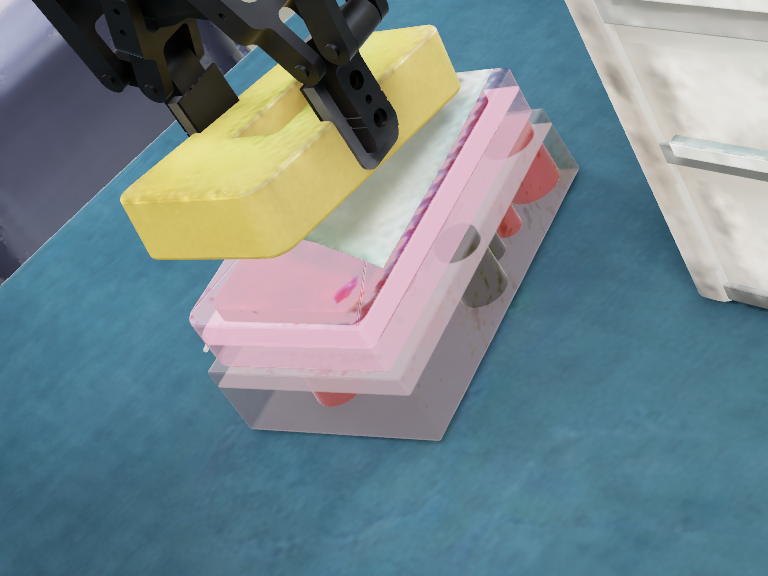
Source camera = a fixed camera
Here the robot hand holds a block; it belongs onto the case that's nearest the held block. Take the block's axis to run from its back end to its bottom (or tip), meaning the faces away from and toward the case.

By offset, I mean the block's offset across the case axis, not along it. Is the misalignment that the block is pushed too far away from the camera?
Yes
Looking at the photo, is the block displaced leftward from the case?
Yes
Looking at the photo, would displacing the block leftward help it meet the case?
No
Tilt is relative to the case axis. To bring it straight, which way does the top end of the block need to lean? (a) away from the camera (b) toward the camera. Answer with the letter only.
b
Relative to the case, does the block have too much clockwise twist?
Yes.
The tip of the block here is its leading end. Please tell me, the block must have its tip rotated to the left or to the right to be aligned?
To the right.
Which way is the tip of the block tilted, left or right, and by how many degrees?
Left, 6 degrees
